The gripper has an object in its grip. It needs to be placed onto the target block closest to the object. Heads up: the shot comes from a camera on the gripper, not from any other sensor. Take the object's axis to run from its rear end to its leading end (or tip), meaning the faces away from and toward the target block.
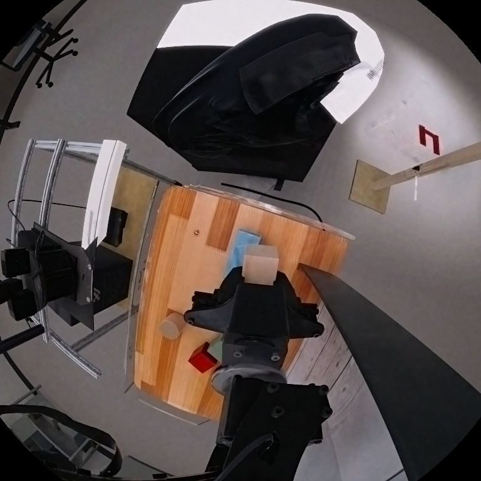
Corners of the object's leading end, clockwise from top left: (246, 242), (277, 246), (268, 299), (240, 296)
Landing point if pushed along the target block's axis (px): (259, 267)
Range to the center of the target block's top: 23.2 cm

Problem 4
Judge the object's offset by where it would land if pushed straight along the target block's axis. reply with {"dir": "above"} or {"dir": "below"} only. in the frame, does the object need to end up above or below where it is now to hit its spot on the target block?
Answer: {"dir": "above"}

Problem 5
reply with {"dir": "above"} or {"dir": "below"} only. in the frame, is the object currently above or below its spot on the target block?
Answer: {"dir": "below"}

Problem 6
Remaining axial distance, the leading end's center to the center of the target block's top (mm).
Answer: Unclear from nearly end-on: about 24 to 48 mm. A look from the side would help.

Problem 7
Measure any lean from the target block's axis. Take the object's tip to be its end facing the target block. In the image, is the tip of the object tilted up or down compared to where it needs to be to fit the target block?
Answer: up

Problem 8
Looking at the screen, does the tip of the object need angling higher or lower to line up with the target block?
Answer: Lower
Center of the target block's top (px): (241, 258)
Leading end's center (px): (258, 273)
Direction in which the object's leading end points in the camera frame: [0.11, -0.33, 0.94]

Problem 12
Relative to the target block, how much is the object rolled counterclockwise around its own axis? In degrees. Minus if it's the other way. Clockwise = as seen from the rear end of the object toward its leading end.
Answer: 11

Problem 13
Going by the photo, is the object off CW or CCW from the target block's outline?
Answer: It's off 11° CCW.

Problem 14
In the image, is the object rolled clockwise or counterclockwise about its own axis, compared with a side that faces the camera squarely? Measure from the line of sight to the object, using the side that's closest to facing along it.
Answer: Clockwise
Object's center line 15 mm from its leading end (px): (257, 280)
